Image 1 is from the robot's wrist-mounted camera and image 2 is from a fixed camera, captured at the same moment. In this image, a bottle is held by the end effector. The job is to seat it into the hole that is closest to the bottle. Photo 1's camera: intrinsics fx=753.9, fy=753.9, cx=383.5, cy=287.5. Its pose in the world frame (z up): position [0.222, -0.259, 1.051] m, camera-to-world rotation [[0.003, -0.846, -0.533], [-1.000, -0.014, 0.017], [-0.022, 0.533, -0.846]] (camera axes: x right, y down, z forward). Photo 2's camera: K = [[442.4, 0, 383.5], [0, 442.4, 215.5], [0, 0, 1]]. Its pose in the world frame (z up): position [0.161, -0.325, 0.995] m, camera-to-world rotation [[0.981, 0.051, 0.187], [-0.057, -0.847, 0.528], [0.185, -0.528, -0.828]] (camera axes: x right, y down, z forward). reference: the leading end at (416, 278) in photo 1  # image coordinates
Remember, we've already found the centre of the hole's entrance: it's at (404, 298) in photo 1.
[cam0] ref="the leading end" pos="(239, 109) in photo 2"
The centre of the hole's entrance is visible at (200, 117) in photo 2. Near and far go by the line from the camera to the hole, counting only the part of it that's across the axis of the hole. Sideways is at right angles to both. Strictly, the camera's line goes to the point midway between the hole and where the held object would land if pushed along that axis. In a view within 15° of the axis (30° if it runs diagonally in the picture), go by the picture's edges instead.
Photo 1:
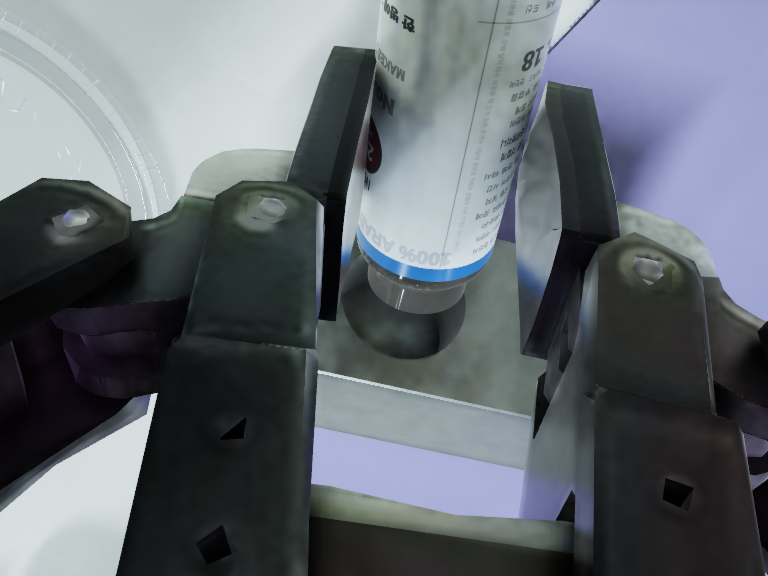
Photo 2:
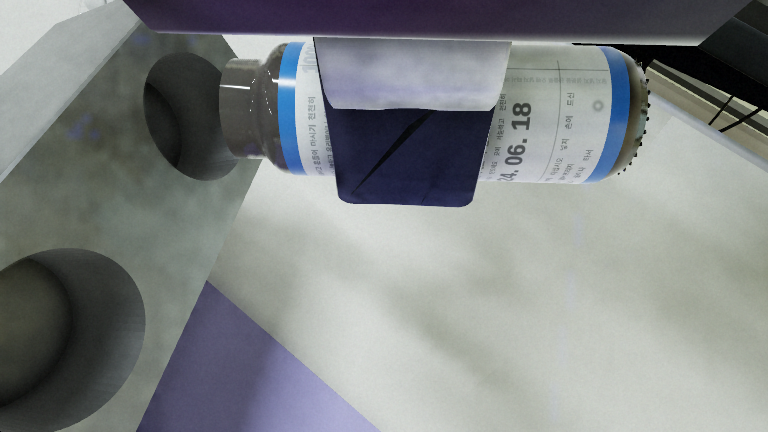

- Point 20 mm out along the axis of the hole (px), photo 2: (283, 100)
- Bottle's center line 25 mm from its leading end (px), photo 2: (371, 112)
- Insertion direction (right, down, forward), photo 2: [-0.91, 0.06, 0.41]
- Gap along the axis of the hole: 9.8 mm
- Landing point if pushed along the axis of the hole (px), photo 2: (200, 117)
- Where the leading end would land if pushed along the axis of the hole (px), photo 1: (404, 298)
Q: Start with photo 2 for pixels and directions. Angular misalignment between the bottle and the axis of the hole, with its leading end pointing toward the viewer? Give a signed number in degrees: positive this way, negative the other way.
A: 18
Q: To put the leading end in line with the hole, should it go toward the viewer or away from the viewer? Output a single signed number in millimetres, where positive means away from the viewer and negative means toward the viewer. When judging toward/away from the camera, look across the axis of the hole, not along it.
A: 0.0
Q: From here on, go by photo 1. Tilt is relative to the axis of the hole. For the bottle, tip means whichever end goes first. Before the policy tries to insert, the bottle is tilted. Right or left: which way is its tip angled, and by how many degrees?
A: Right, 14 degrees
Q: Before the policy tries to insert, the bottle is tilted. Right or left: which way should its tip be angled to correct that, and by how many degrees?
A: Left, 14 degrees
